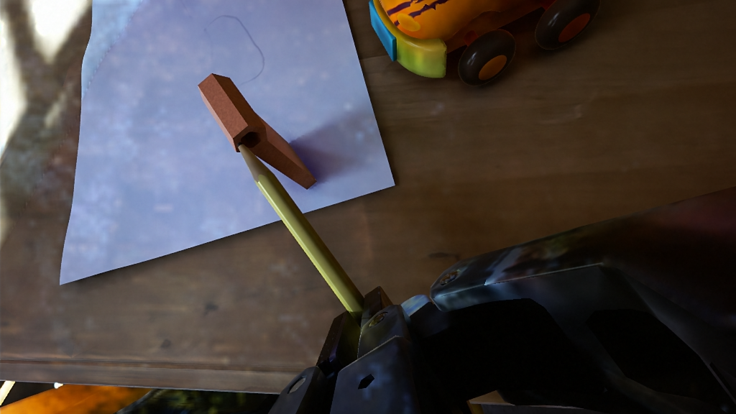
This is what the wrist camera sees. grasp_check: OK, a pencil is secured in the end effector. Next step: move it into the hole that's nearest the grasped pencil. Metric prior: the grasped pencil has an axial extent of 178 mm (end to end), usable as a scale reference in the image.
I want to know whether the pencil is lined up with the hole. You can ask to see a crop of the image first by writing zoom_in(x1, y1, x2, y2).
zoom_in(190, 110, 290, 210)
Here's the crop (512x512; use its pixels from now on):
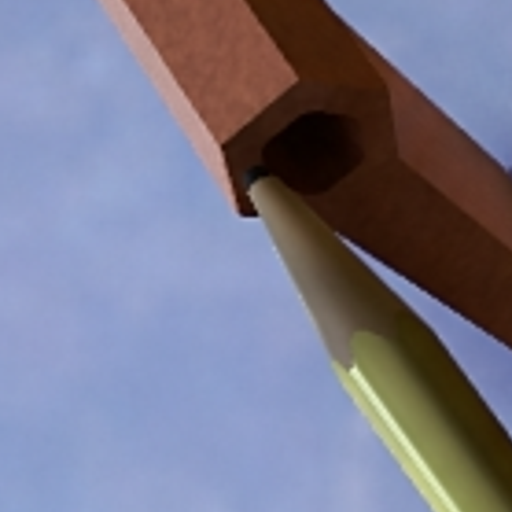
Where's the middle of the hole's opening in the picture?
[314, 154]
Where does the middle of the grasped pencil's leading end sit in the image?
[250, 168]
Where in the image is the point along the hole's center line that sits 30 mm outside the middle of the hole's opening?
[508, 437]
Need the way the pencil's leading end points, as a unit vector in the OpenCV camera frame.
[-0.59, -0.80, 0.03]
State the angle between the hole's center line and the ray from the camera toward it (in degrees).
47°
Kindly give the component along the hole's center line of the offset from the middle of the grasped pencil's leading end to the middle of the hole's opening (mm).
1.5 mm
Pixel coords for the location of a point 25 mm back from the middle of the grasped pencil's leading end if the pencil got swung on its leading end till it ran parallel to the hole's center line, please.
[411, 412]
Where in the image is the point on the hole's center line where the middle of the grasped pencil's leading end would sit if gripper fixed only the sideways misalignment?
[323, 167]
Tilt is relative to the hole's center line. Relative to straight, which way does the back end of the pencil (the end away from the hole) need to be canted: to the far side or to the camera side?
Camera side
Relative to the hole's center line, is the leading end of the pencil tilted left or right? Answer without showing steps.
left
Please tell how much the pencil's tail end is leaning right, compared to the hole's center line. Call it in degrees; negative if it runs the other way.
+2
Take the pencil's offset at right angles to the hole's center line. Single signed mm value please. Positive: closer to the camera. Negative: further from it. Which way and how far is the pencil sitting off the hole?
3.5
